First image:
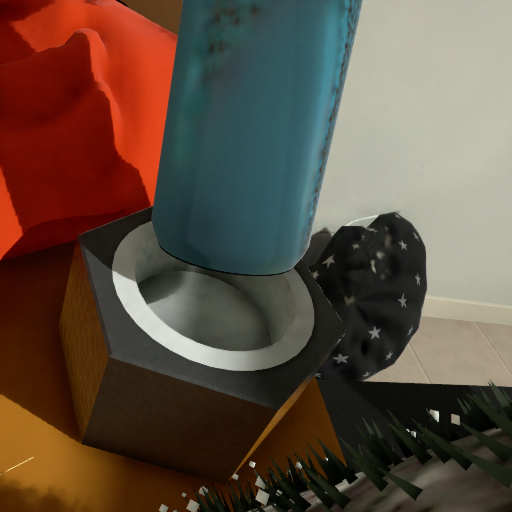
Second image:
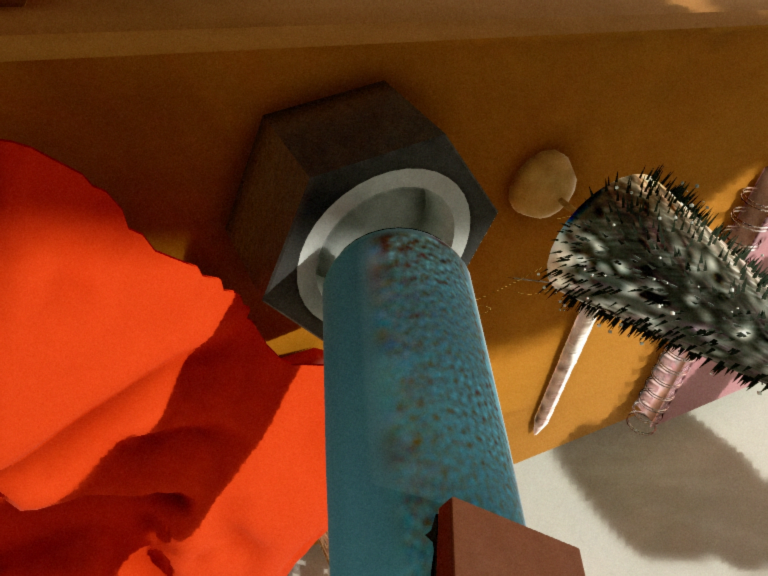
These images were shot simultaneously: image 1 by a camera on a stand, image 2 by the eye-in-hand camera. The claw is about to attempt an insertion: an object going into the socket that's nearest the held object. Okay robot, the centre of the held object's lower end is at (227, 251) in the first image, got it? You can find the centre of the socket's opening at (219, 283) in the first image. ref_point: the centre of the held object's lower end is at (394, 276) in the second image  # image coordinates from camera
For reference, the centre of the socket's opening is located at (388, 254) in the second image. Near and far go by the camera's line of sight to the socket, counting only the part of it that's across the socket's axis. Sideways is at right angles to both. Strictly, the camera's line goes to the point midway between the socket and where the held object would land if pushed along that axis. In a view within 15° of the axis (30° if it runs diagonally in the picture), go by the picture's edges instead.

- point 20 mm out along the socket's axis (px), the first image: (243, 230)
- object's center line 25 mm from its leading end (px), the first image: (243, 161)
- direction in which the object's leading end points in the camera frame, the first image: [-0.19, 0.93, 0.31]
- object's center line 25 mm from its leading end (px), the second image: (402, 340)
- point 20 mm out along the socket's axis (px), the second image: (419, 294)
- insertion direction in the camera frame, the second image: [-0.45, -0.61, 0.66]
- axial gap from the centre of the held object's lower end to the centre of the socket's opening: 9.9 mm
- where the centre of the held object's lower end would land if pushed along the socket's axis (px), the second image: (379, 257)
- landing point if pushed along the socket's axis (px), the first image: (215, 276)
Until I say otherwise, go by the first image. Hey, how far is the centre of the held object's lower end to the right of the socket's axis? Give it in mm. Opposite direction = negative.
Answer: -1.7
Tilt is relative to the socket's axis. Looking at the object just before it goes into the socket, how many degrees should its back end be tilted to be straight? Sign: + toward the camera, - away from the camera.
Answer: +18.2°
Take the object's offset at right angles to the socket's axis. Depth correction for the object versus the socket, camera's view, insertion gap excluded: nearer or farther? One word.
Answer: nearer
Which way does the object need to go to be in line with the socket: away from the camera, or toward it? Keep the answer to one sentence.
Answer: It needs to go toward the camera.
